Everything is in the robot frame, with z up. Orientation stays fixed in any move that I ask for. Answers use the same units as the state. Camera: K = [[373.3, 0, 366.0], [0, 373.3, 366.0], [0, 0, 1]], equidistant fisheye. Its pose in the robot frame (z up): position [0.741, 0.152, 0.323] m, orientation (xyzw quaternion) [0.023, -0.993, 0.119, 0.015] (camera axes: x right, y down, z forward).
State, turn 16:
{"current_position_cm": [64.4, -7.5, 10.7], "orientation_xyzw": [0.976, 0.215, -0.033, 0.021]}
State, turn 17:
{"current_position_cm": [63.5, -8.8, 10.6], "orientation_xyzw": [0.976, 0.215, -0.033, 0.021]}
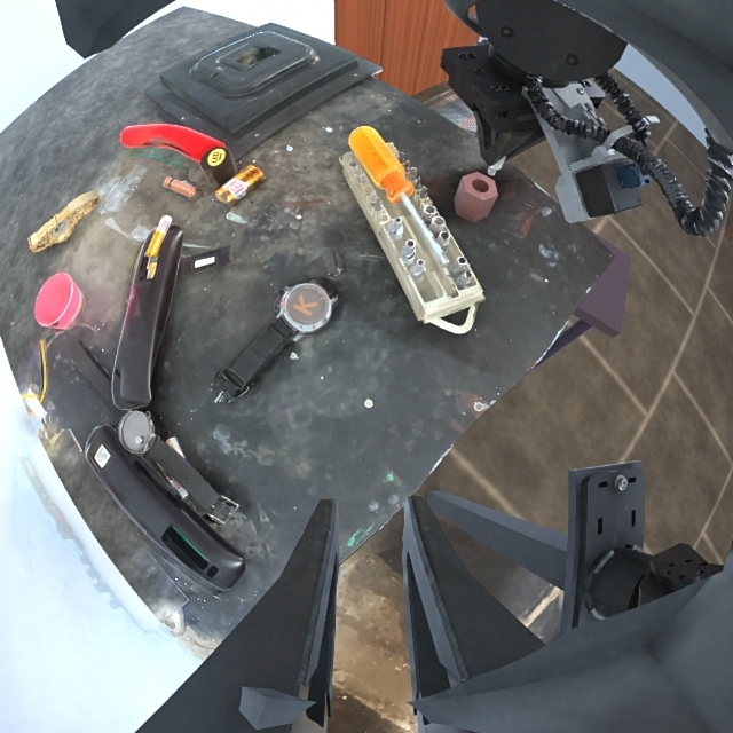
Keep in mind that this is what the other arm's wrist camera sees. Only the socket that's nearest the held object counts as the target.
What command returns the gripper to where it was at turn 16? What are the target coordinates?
[64.4, -7.5, 10.7]
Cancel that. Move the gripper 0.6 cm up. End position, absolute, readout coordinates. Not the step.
[63.5, -8.8, 11.2]
